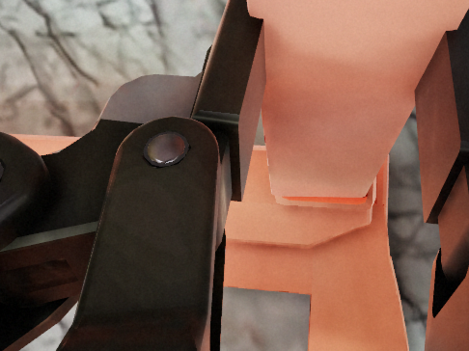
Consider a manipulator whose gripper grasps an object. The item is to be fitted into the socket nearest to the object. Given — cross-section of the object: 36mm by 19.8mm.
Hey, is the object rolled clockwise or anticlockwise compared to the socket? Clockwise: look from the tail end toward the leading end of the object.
Anticlockwise
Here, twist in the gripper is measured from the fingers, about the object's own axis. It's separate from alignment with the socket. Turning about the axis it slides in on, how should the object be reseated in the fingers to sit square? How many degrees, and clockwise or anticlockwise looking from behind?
6 degrees clockwise
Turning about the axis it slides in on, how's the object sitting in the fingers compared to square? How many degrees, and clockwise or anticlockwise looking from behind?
6 degrees anticlockwise
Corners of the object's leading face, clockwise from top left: (273,145), (364,147), (366,197), (270,196)
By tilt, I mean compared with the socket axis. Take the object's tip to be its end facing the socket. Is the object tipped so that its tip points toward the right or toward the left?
Its tip points toward the left.
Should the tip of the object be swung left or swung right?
It should be swung right.
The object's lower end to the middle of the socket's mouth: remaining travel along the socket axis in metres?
Unclear from nearly end-on: about 0.0070 to 0.0280 m. A look from the side would settle it.
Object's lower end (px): (319,171)
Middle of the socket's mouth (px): (324,177)
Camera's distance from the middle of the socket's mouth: 20.2 cm
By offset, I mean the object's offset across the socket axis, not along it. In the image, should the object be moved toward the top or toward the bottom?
Bottom
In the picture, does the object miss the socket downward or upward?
It misses upward in the picture.
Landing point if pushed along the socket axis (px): (325,169)
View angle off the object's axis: 17 deg
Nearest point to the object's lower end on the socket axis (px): (318,179)
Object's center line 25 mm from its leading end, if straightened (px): (305,175)
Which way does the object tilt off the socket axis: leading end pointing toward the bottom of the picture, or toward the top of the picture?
Down
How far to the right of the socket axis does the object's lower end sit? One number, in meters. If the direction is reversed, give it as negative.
0.0004
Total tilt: 25 deg
